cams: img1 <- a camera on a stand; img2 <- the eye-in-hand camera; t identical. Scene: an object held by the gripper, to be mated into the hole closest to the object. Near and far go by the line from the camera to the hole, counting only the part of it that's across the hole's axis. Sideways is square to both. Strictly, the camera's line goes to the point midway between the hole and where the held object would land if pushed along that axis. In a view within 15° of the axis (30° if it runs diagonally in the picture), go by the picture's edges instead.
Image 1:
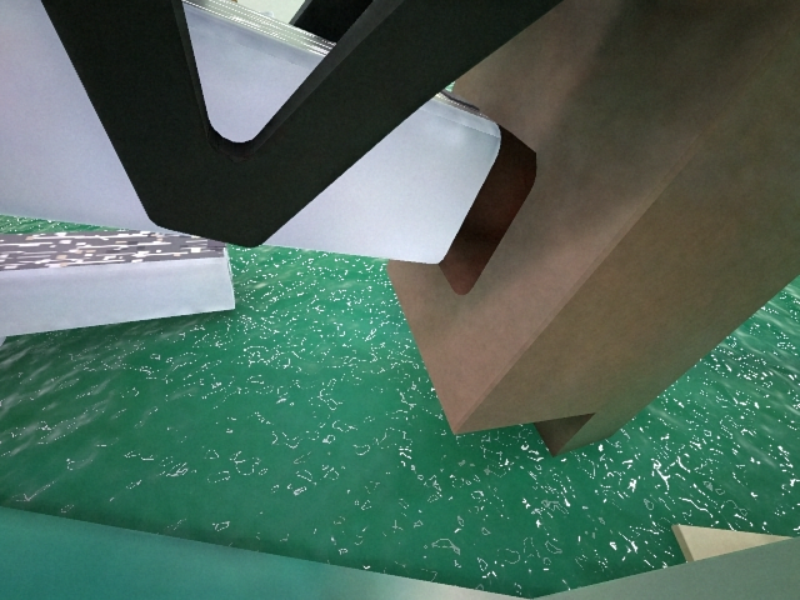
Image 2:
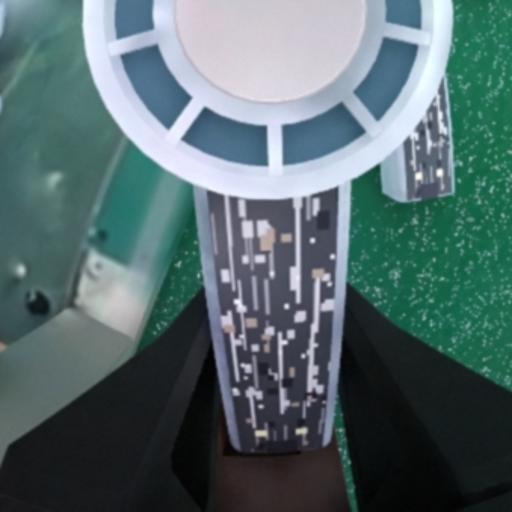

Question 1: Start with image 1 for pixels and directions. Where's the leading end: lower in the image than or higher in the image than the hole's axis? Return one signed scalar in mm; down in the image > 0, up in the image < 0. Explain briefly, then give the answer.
Leading end at [438, 176], hole at [463, 201]
Gap along the axis ≈ 4.5 mm
Pushed straight in, it lands at [455, 180]
Its miss has a component of 19.1 px up in the image
Scale that way ≈ 4.69 px/mm
Offset = 19.1 / 4.69 = 4.1 mm
Answer: -4.1
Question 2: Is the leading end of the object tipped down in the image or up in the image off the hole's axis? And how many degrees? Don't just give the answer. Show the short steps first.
Leading end at [438, 176]
50 mm back along its center line: [172, 107]
If it were straight, that would be at [174, 114]
The difference has a component of 6.5 px up in the image
At about 6.97 px/mm, that's 6.5 / 6.97 = 0.9 mm
Its back end leans asin(0.9 / 50) = 1° that way, so its leading end points down in the image
Answer: down, 1°
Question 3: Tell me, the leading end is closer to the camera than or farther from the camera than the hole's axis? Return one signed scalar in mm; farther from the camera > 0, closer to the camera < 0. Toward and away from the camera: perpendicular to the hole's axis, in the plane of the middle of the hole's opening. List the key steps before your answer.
Image 1: leading end at [438, 176], hole at [463, 201]
Image 2: leading end at [279, 415], hole at [259, 419]
Let g be the gap along the axis, d the offset away from image 1's camera, and s the offset downward in image 1
s ≈ -4.1 mm
In image 1 it looks 6.8 mm out along the axis: 0.83 g + 0.55 d + 0.02 s = 6.8
In image 2 it looks 6.6 mm across the axis (right is positive): 0.95 d - 0.32 s = 6.6
Solving: g = 4.6 mm, d = 5.6 mm
Answer: 5.6
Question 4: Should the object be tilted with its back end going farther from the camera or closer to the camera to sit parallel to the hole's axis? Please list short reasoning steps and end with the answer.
If it were straight, the object would be seen about 61° from end-on
It's seen about 60° from end-on
Its back end leans 61 - 60 = 1° closer to the camera, so its leading end points farther from the camera
Answer: farther
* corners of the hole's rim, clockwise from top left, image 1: [464, 101], [550, 158], [462, 305], [415, 225]
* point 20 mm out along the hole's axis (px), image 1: [379, 184]
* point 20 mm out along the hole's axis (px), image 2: [257, 382]
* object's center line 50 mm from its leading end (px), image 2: [275, 300]
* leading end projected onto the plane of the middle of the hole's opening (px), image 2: [279, 423]
